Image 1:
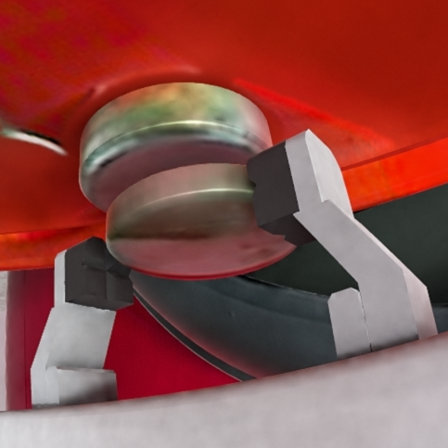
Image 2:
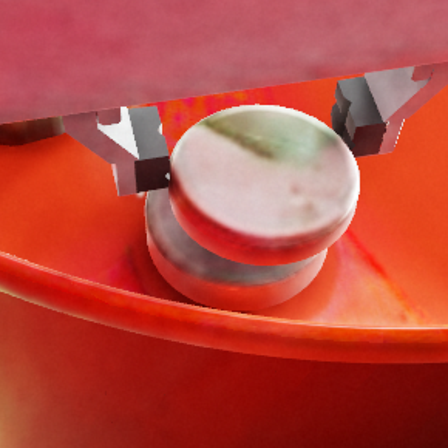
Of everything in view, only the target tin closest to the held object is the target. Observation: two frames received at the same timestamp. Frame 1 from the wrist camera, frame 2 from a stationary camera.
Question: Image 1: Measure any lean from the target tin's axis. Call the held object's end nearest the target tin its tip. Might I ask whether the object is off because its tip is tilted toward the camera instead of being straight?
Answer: No
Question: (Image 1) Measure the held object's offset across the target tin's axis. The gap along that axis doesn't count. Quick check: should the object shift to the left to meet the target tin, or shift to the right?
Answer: It should shift to the left.
